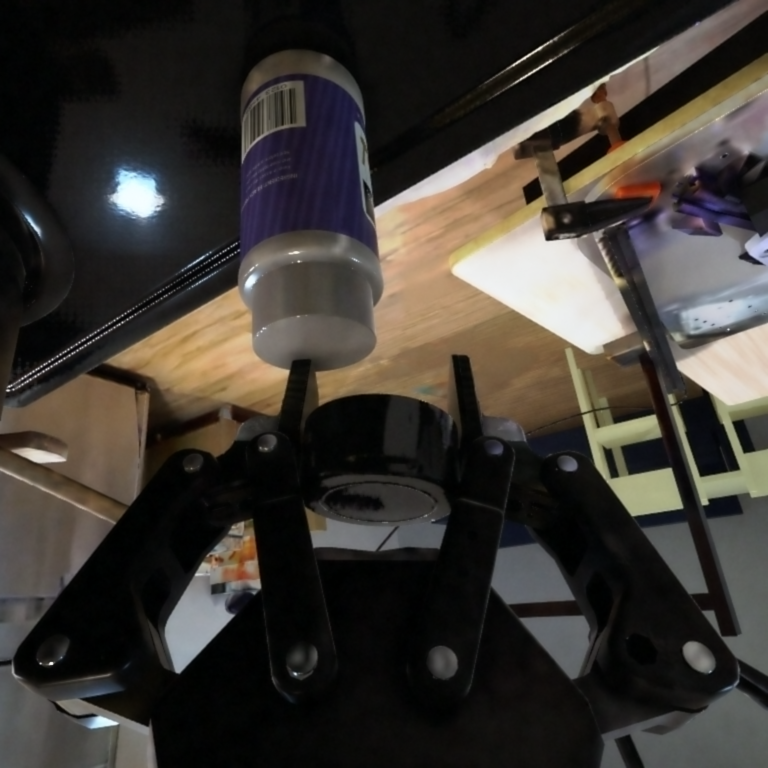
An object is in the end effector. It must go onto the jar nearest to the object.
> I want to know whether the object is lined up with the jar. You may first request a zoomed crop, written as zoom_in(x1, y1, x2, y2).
zoom_in(160, 190, 590, 620)
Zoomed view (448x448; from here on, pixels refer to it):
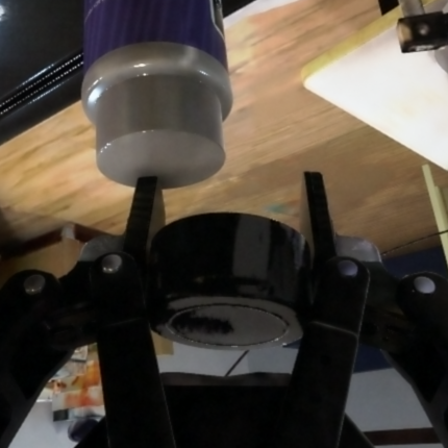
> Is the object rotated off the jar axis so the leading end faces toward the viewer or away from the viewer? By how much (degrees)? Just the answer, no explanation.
Away, 10°
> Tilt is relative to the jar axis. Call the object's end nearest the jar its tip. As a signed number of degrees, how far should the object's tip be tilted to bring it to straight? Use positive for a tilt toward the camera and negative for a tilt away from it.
+10°
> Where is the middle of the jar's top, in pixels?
(162, 163)
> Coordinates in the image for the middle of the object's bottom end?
(230, 252)
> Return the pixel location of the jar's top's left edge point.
(96, 168)
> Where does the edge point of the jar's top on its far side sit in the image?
(167, 189)
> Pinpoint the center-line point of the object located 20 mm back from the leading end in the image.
(227, 321)
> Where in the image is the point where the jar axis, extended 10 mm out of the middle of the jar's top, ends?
(163, 193)
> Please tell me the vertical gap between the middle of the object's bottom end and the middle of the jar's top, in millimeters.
29.8 mm
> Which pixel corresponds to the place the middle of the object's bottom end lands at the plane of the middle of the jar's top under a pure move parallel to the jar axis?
(221, 159)
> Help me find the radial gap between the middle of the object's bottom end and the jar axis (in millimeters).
17.8 mm
